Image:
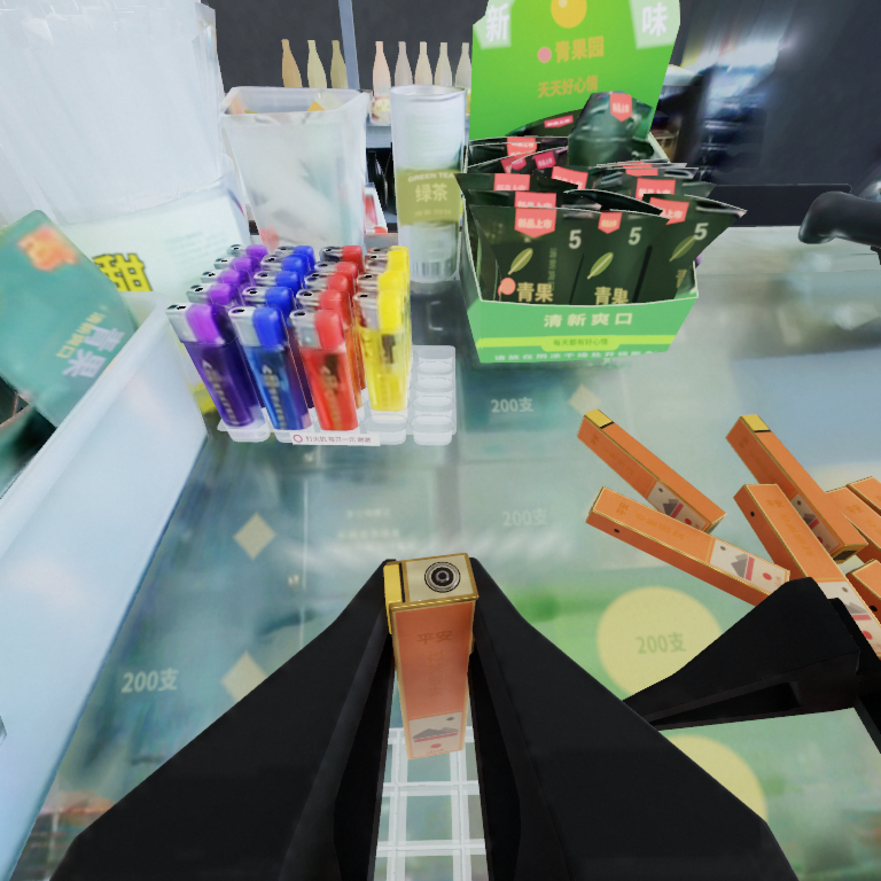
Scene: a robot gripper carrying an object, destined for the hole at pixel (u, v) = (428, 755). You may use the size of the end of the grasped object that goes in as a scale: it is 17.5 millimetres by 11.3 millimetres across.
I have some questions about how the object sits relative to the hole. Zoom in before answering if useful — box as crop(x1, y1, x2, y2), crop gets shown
crop(340, 640, 530, 830)
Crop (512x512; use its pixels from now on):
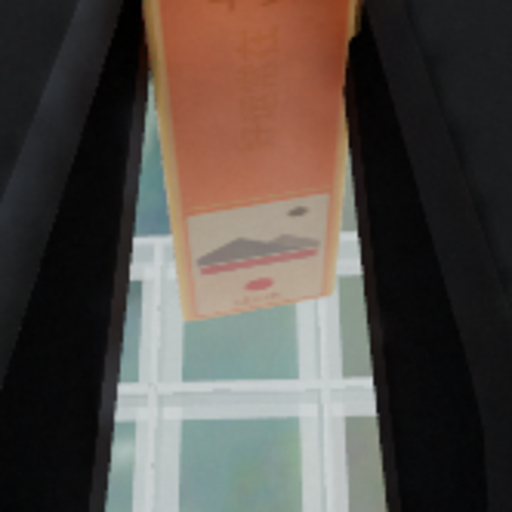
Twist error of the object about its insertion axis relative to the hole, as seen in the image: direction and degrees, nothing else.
counterclockwise 7°
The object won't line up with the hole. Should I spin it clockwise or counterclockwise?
Spin it 7° clockwise.
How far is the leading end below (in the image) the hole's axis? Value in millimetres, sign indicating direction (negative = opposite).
-4.8
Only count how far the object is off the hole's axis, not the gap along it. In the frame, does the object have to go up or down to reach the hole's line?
It has to go down in the frame.
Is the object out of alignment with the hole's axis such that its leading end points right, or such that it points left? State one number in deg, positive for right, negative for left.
+1
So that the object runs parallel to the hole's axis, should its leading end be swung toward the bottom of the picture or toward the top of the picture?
Up
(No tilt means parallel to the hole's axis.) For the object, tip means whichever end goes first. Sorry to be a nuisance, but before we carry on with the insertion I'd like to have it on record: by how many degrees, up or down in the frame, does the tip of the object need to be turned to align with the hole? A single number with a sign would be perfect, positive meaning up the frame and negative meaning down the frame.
+9°
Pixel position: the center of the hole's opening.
(239, 310)
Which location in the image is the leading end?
(252, 254)
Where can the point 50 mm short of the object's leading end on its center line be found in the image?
(248, 41)
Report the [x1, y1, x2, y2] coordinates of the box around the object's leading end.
[173, 189, 336, 325]
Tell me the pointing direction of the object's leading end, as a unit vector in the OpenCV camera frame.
[0.00, 0.79, 0.61]
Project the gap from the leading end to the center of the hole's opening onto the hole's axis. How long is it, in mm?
Hard to tell when looking along the axis: about 0 to 18 mm. A look from the side would help.
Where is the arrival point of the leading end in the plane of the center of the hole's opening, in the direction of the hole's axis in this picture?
(252, 261)
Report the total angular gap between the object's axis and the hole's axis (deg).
9°
